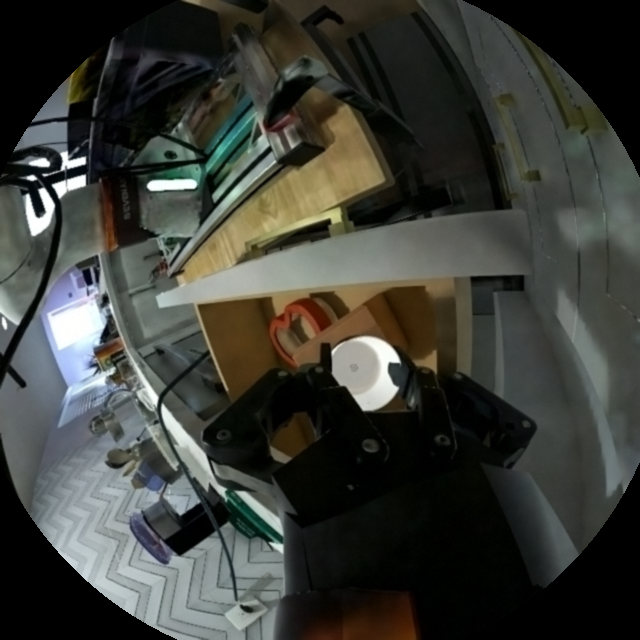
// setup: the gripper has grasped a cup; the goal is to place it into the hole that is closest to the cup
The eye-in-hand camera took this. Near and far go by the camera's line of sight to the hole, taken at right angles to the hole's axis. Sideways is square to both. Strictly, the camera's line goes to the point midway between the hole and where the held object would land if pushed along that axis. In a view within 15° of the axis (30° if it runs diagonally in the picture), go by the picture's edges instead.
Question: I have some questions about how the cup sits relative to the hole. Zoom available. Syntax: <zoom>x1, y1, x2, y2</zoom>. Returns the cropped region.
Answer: <zoom>310, 290, 430, 410</zoom>
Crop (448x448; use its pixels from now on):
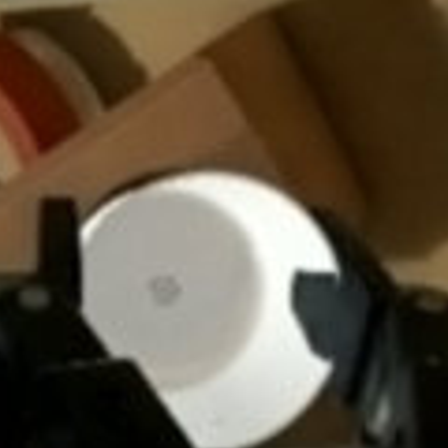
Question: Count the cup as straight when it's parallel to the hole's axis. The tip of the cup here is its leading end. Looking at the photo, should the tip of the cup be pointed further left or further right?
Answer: It should be pointed further right.
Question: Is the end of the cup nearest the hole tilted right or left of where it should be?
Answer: left
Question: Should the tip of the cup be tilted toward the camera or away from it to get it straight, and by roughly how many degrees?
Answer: Toward the camera, 12°
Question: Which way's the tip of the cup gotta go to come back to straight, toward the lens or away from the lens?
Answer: Toward
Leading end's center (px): (163, 290)
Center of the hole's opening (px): (172, 272)
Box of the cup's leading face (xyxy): [61, 188, 262, 389]
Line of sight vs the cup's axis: 10 degrees
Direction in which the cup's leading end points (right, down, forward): [-0.01, 0.11, 0.99]
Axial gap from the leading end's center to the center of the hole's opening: 9.4 mm
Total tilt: 14 degrees
